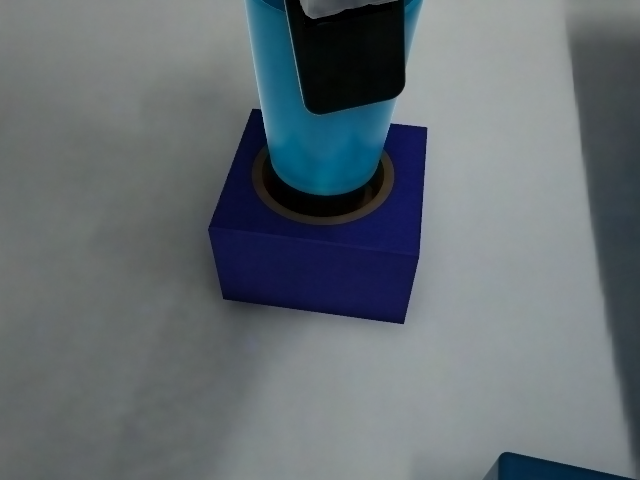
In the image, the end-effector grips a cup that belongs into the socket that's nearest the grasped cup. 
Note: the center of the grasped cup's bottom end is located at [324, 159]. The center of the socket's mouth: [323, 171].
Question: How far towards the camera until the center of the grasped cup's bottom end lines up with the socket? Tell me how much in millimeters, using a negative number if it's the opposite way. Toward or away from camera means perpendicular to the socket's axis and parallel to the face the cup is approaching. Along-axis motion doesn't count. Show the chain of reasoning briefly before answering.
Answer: Leading end at [324, 159], socket at [323, 171]
Gap along the axis ≈ 0.8 mm
Pushed straight in, it lands at [324, 161]
Its miss has a component of 9.6 px farther from the camera
Scale that way ≈ 2.42 px/mm
Offset = 9.6 / 2.42 = 4.0 mm
Final answer: 4.0
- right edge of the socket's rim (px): [384, 172]
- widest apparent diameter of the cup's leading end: 107 px
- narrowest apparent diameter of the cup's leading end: 72 px
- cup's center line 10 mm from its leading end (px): [325, 132]
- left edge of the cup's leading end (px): [270, 157]
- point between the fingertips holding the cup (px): [334, 50]
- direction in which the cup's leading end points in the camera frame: [-0.03, 0.65, 0.76]
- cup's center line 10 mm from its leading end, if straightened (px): [324, 132]
